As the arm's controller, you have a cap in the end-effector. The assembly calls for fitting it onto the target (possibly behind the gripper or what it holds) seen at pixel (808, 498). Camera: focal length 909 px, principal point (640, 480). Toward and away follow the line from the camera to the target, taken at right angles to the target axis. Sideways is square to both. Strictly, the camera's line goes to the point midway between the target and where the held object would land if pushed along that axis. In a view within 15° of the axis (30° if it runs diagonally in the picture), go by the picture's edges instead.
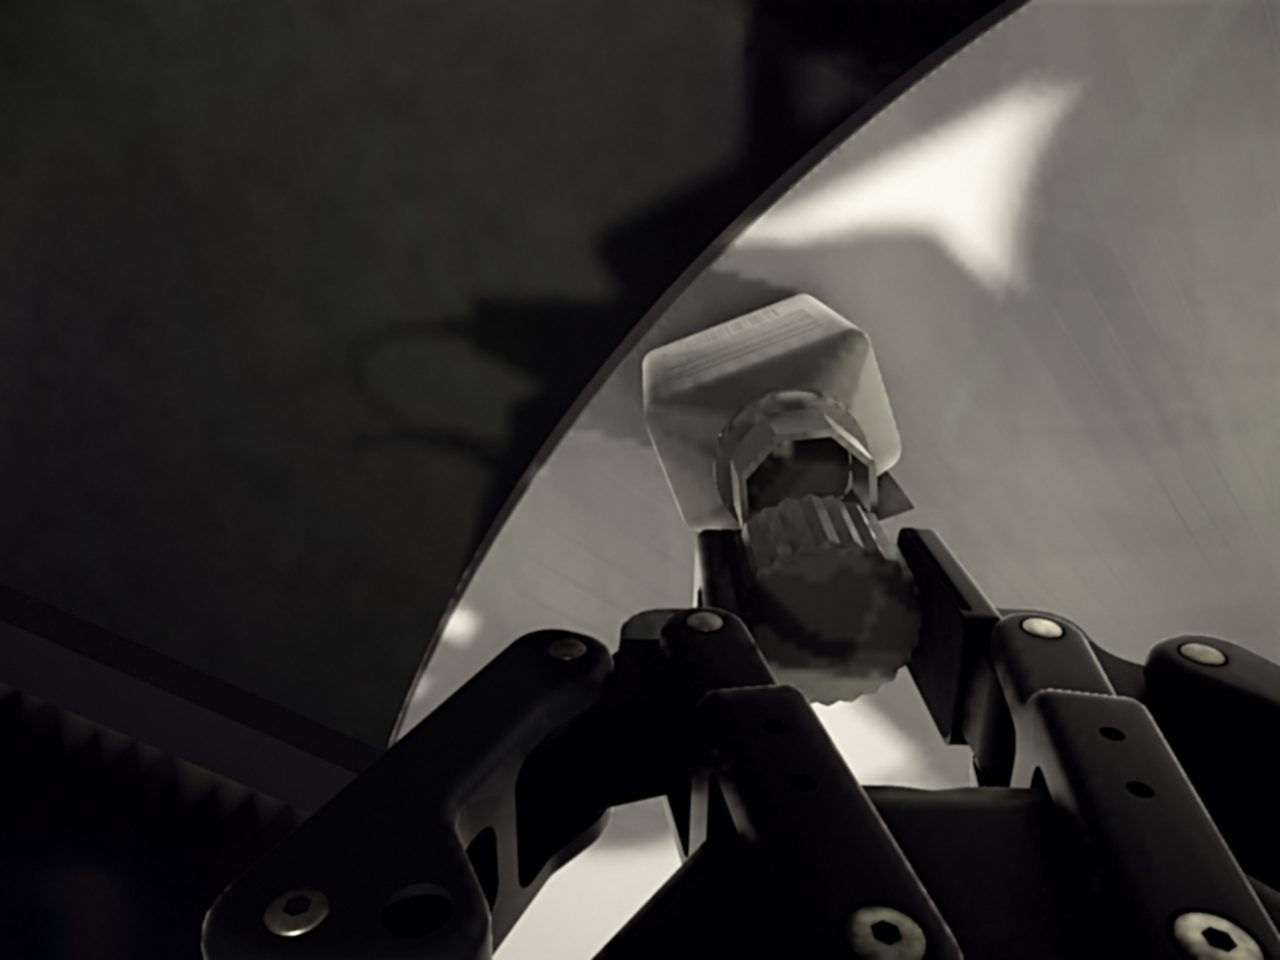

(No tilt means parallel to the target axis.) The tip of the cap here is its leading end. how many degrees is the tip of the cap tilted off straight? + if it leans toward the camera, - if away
+4°
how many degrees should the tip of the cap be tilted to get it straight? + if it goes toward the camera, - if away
-4°
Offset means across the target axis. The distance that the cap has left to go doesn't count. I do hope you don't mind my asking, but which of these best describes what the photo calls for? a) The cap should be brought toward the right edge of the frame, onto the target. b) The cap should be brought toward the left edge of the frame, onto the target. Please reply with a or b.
a
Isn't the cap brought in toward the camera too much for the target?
No
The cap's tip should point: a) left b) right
a
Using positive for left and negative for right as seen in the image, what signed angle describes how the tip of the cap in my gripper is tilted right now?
-2°
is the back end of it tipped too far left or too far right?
left
